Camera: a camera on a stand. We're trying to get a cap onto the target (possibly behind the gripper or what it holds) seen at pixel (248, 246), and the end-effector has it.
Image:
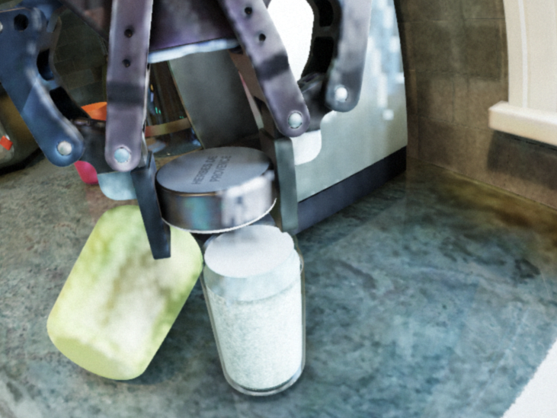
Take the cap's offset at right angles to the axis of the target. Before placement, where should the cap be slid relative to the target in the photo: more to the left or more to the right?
It should be slid more to the right.

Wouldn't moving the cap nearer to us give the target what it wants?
Yes

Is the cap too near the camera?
No

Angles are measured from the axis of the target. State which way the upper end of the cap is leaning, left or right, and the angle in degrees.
Right, 3 degrees

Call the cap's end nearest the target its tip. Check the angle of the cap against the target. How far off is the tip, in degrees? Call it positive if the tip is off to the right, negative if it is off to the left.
-3°
